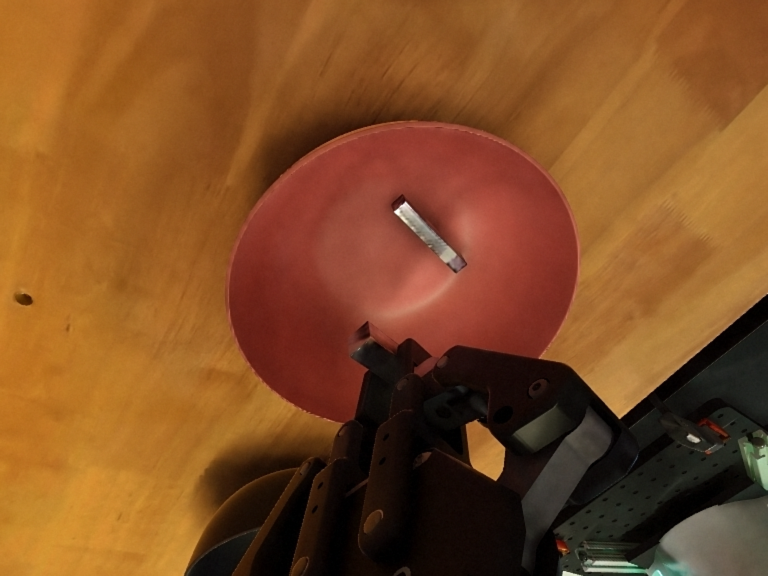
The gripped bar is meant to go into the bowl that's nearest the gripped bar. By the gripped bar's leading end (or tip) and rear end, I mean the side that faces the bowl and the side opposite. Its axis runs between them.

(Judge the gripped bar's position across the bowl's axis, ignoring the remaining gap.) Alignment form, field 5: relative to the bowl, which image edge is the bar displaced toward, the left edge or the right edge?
Left edge
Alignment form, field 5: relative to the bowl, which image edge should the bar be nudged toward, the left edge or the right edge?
Right edge
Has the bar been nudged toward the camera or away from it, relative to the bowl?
Away from it
